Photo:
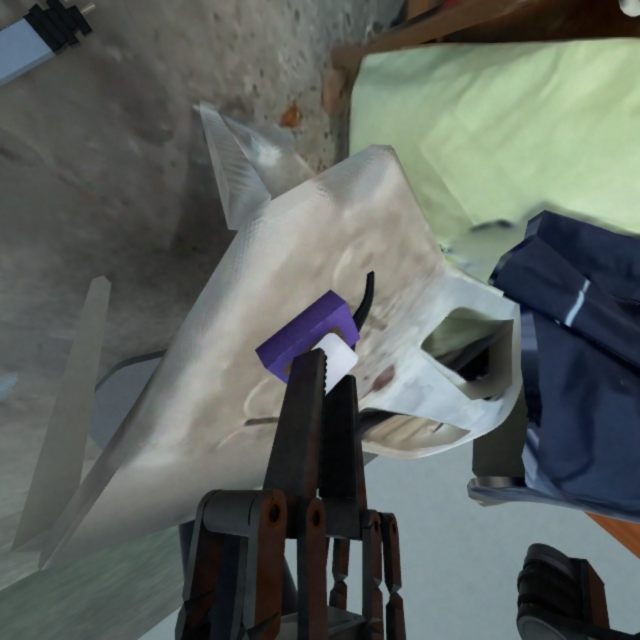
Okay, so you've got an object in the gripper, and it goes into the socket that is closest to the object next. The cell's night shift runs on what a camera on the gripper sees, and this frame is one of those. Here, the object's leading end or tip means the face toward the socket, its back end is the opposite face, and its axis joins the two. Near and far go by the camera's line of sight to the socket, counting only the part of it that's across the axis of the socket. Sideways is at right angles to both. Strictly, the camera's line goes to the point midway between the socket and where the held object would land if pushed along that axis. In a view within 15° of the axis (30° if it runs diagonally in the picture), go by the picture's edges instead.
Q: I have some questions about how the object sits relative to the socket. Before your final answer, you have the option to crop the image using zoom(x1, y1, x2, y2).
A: zoom(240, 280, 370, 410)
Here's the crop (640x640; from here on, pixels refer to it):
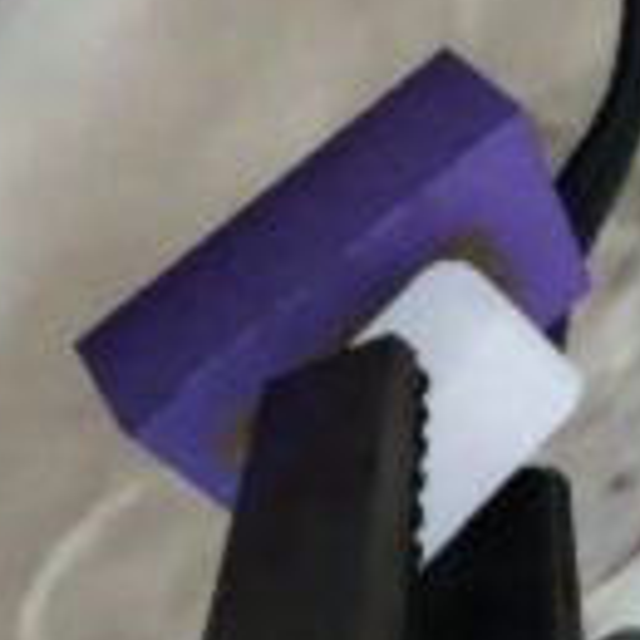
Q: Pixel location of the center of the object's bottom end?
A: (393, 395)
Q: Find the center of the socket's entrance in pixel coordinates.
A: (382, 377)
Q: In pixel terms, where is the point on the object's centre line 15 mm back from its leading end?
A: (443, 458)
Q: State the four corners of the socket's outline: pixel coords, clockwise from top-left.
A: (228, 433), (463, 239), (513, 330), (308, 503)
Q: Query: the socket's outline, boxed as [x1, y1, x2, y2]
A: [228, 239, 513, 503]
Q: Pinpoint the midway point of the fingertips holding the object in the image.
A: (421, 449)
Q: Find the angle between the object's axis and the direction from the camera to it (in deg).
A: 42°
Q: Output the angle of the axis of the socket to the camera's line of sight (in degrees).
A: 57°
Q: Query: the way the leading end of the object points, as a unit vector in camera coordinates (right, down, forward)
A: [-0.42, -0.38, 0.83]
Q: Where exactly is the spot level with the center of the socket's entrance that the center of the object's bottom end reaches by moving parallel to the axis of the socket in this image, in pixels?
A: (371, 367)
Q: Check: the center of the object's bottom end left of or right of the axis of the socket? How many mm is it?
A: left, 0.3 mm
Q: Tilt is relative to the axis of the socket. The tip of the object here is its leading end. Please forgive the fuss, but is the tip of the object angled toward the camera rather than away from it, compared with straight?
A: No
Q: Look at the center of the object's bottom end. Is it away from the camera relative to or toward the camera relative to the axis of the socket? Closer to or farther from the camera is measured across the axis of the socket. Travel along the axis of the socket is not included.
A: toward
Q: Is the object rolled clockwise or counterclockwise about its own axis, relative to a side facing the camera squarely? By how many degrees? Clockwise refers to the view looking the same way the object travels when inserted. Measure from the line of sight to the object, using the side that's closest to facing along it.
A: counterclockwise, 9°
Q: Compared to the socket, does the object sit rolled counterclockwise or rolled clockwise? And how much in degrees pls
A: counterclockwise, 9°
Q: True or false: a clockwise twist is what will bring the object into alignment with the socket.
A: True
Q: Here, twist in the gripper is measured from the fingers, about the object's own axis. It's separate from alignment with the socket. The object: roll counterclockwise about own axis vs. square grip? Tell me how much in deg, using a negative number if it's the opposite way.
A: -1
